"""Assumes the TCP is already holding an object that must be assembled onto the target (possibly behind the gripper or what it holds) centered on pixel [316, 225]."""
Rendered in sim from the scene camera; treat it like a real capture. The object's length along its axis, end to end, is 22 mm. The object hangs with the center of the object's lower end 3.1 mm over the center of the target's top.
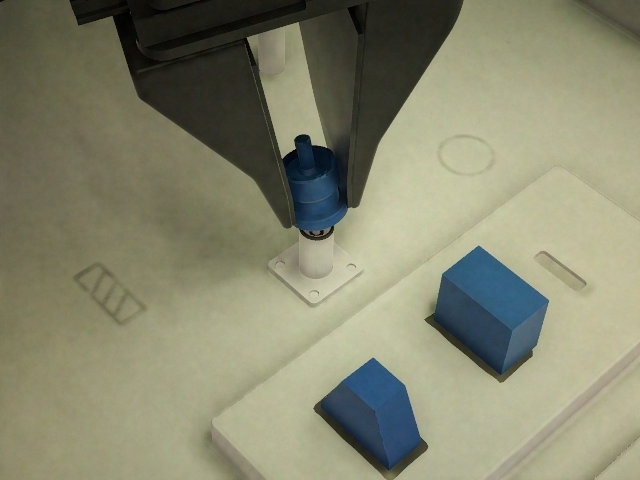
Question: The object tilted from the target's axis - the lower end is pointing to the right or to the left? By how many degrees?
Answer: Right, 10°
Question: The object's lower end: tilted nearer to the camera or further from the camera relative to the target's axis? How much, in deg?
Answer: Nearer, 6°
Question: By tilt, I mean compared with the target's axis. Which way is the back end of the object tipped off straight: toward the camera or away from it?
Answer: The back end is tipped away from the camera.
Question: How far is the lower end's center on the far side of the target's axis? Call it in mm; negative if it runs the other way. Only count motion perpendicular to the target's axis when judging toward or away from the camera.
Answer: 1.8
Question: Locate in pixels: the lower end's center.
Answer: [318, 211]
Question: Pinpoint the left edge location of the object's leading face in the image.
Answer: [287, 214]
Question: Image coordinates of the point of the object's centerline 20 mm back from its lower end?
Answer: [303, 146]
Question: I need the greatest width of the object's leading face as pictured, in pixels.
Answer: 62 px
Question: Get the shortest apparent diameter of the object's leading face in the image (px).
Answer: 41 px
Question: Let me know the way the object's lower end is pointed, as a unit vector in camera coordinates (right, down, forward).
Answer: [0.16, 0.72, 0.68]
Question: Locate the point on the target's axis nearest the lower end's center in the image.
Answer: [316, 217]
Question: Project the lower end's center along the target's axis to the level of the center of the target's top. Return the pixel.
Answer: [317, 219]
